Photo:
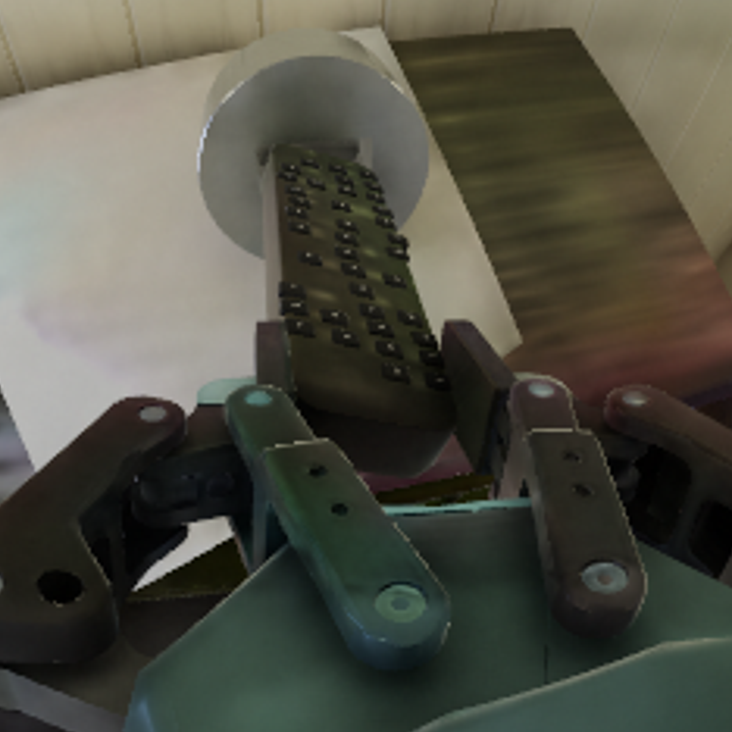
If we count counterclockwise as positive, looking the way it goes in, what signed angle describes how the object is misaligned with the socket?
-19.2°
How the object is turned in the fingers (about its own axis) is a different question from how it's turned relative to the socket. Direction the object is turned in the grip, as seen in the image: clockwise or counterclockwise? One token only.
clockwise
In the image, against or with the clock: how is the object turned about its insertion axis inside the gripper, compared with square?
with the clock
